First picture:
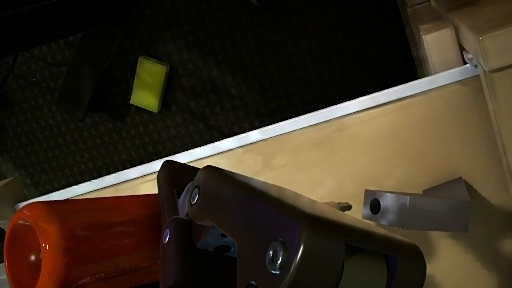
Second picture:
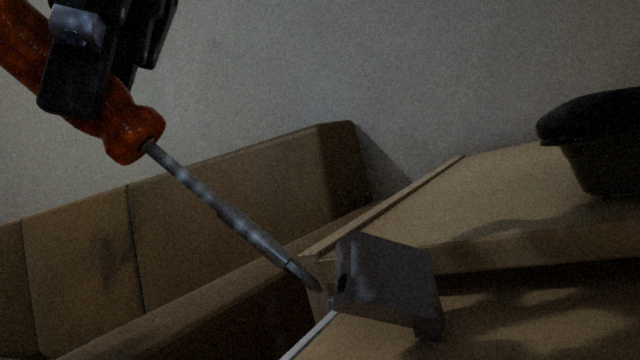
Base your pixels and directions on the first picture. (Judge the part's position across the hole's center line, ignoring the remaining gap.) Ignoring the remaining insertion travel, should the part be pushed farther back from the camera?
No.
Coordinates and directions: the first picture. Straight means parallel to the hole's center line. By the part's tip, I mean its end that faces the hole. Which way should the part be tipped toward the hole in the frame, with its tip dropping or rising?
dropping
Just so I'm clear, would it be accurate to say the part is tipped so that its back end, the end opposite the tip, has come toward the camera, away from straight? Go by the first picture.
Yes
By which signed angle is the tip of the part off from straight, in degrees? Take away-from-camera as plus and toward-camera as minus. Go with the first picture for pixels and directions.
+26°
